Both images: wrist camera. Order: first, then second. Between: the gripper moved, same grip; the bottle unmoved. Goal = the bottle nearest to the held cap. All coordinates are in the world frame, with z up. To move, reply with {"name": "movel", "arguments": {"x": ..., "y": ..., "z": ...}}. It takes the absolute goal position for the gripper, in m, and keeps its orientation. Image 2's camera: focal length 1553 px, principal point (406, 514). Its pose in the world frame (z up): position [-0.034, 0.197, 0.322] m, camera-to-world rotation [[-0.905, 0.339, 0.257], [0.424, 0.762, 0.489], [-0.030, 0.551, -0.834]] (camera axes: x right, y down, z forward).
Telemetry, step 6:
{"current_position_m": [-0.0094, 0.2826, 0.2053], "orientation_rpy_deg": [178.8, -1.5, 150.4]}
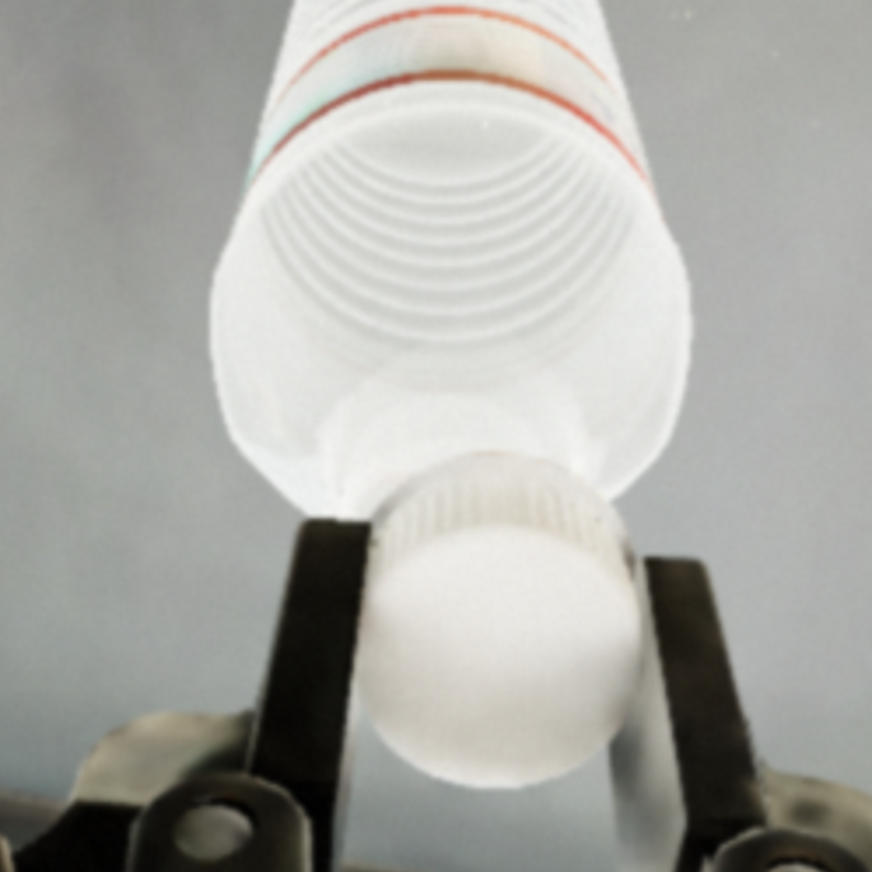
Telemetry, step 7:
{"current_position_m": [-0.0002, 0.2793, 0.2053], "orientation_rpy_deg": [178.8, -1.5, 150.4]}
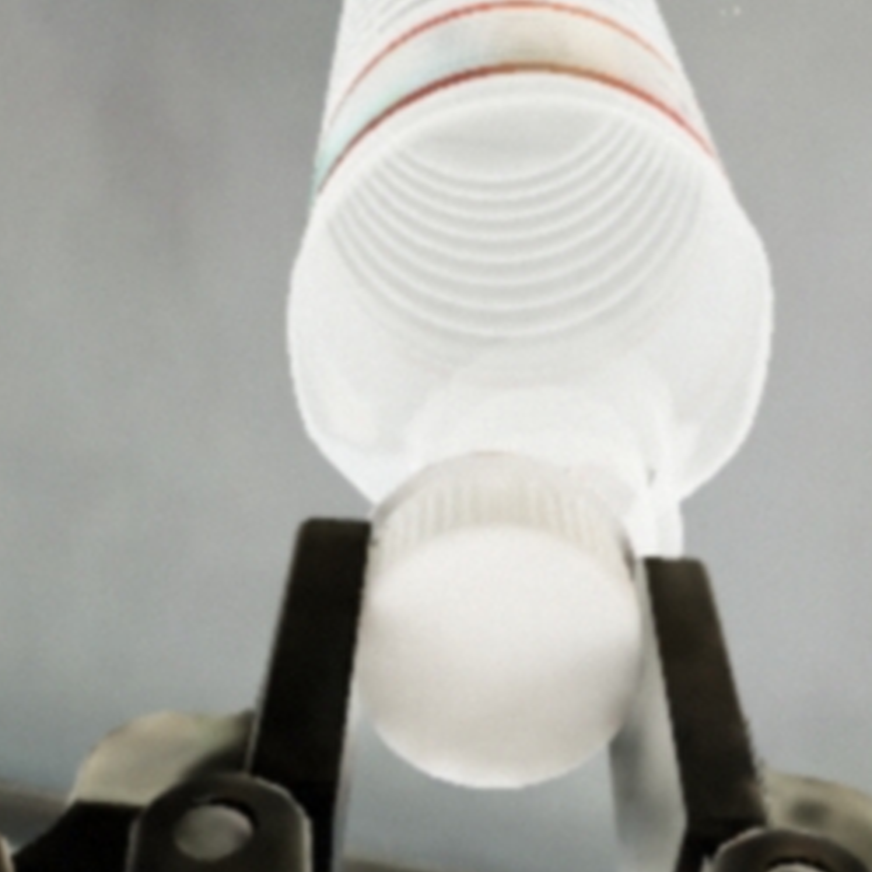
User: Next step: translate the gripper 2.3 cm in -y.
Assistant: {"name": "movel", "arguments": {"x": -0.0002, "y": 0.2563, "z": 0.2053}}
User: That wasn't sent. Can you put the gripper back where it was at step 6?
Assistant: {"name": "movel", "arguments": {"x": -0.0094, "y": 0.2826, "z": 0.2053}}
